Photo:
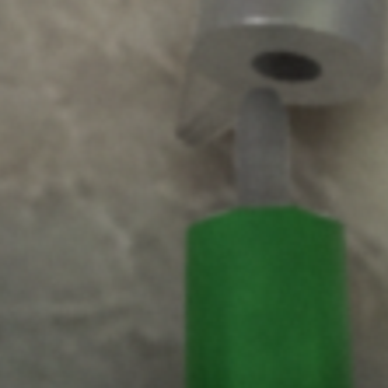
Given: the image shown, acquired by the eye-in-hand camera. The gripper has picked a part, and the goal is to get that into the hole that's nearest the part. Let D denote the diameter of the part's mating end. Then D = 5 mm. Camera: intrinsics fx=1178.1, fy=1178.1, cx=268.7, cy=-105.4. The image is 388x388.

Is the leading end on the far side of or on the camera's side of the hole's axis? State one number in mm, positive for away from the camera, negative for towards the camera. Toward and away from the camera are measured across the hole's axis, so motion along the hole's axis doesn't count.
0.5
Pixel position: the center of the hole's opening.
[286, 67]
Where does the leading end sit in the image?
[261, 91]
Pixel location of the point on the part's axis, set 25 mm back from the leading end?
[268, 365]
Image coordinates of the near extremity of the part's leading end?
[262, 83]
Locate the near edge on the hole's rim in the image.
[288, 52]
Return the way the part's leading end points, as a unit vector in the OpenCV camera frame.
[-0.03, -0.85, 0.53]
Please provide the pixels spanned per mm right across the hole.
10.3
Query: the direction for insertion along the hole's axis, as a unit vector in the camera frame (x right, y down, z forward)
[0.12, -0.84, 0.53]
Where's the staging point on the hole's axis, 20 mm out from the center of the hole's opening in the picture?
[261, 274]
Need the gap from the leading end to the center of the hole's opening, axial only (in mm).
2.7 mm
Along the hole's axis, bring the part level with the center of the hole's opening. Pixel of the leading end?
[264, 66]
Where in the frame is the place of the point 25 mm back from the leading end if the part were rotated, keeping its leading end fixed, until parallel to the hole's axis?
[225, 363]
